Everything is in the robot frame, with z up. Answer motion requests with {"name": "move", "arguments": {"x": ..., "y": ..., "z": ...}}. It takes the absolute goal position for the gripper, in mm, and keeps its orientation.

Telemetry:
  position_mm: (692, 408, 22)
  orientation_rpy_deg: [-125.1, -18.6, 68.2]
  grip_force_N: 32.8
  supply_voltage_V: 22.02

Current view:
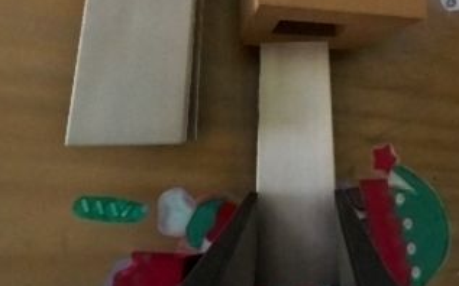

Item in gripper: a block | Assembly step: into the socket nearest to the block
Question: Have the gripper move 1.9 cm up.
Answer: {"name": "move", "arguments": {"x": 692, "y": 408, "z": 41}}
